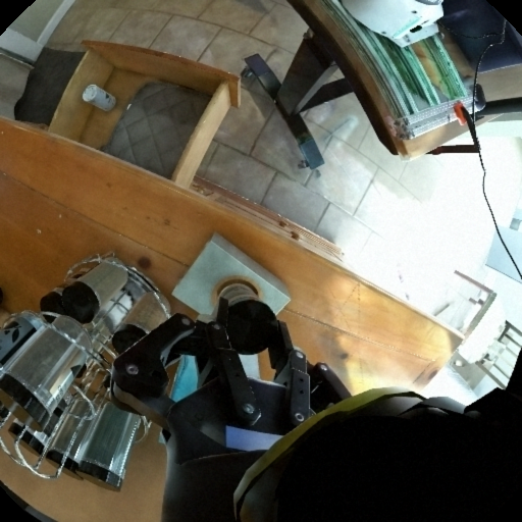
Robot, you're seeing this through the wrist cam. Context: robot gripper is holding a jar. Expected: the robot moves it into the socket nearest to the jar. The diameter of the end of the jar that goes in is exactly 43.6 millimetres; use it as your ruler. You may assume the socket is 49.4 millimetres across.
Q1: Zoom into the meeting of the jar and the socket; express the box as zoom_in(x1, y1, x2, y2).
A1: zoom_in(140, 260, 300, 420)
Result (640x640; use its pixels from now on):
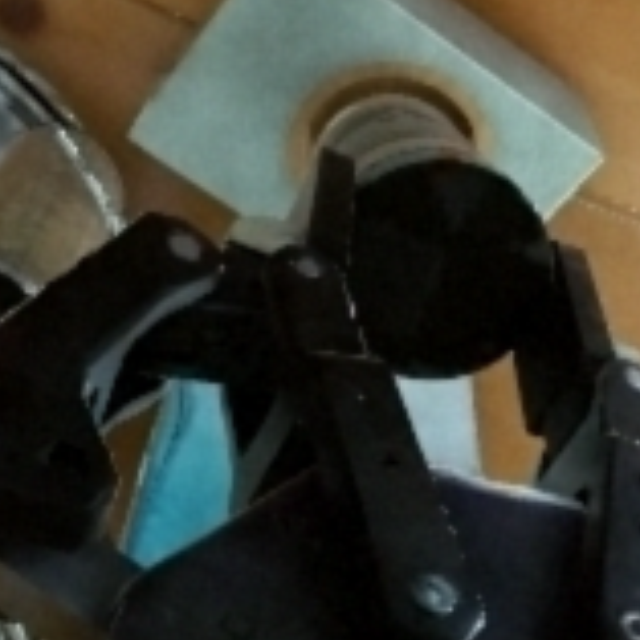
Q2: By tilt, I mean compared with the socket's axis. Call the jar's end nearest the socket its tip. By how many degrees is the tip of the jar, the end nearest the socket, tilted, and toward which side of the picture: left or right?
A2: 6° to the left
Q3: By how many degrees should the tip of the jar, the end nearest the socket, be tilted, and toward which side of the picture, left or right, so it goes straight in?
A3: 6° to the right
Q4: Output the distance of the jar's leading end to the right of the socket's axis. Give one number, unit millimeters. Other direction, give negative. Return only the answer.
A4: 0
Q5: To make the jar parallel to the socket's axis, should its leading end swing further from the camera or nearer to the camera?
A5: Nearer
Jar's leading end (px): (388, 170)
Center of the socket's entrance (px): (389, 156)
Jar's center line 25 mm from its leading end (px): (399, 192)
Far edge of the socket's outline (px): (388, 230)
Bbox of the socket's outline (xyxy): [302, 76, 477, 230]
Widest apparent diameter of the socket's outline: 175 px
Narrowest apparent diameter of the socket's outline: 153 px
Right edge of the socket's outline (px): (477, 159)
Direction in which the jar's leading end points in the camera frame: [-0.20, -0.05, 0.98]
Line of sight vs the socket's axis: 28°
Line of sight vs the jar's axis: 14°
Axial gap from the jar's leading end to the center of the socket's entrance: 7 mm
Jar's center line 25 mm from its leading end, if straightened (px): (387, 219)
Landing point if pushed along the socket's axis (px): (389, 158)
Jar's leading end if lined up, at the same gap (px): (389, 169)
